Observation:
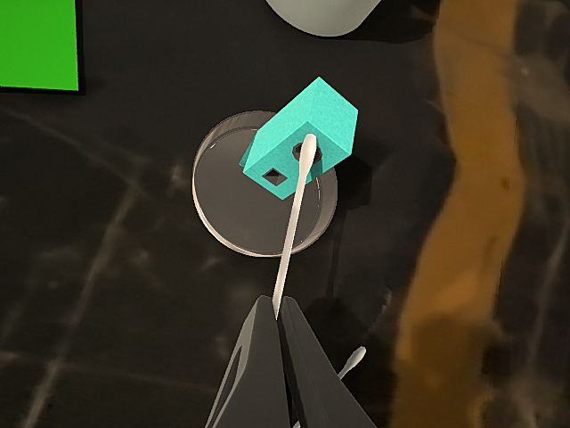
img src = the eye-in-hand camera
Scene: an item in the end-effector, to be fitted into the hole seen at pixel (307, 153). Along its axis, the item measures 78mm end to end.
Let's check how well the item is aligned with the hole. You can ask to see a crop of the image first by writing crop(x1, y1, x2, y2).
crop(250, 90, 400, 240)
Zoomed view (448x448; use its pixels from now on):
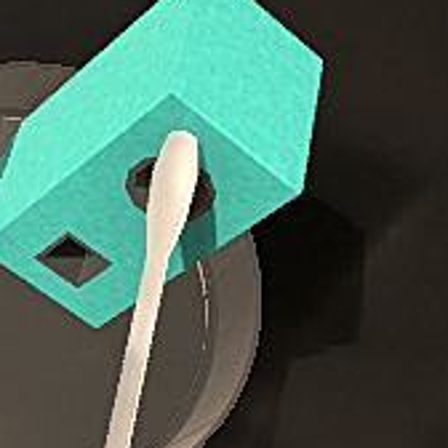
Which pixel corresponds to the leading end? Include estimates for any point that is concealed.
[184, 130]
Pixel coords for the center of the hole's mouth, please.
[170, 189]
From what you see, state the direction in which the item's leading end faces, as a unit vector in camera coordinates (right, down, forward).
[0.20, -0.91, 0.37]
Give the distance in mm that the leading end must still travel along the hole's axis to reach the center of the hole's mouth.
0.1 mm
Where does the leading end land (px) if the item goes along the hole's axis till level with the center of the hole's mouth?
[184, 130]
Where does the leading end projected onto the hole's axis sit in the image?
[170, 190]
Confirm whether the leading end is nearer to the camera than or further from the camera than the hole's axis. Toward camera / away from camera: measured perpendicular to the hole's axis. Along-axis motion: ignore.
Nearer
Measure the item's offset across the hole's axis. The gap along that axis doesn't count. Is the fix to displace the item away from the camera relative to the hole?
Yes
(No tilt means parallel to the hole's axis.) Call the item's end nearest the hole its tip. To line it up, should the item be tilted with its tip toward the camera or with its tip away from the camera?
Tilt it 16° with its tip away from the camera.
